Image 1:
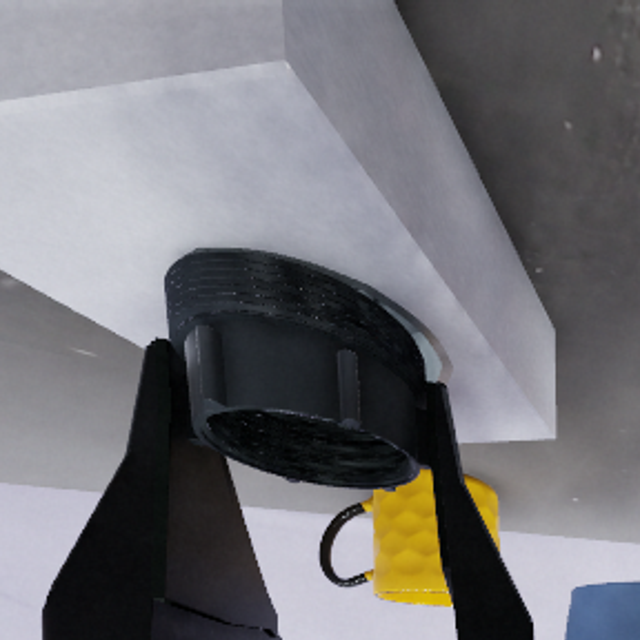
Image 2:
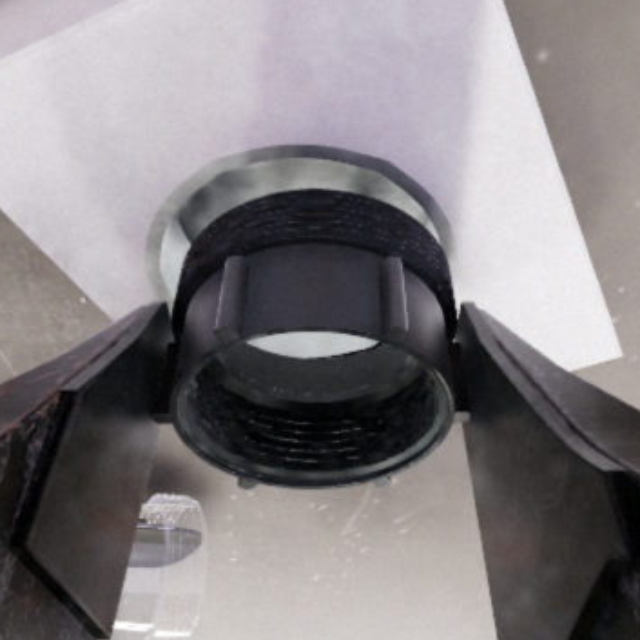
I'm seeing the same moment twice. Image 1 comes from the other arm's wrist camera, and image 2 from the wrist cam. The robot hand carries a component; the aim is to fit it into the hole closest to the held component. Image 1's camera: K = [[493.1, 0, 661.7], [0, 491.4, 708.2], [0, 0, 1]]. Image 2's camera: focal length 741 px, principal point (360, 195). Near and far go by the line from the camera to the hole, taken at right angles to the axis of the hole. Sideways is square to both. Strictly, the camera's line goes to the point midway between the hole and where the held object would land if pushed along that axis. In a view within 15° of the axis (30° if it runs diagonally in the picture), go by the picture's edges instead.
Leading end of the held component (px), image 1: (308, 333)
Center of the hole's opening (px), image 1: (327, 343)
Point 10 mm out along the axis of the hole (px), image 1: (329, 380)
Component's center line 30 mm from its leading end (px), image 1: (316, 447)
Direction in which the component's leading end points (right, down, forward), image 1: [-0.01, -1.00, -0.08]
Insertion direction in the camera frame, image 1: [0.01, -1.00, -0.09]
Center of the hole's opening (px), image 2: (302, 269)
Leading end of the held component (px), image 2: (318, 286)
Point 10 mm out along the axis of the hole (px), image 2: (301, 305)
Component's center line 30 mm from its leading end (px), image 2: (315, 408)
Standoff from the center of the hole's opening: 0.7 mm
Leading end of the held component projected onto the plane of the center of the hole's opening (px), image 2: (318, 284)
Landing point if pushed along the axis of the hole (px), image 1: (308, 331)

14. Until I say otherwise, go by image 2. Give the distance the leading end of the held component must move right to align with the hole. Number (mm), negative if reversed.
-3.4

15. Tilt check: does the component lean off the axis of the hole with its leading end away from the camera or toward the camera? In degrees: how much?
Toward, 1°

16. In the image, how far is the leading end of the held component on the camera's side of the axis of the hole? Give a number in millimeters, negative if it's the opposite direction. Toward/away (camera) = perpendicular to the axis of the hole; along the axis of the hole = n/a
-4.3

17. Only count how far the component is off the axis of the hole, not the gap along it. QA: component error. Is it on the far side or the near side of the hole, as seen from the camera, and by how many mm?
Far side, 4.3 mm
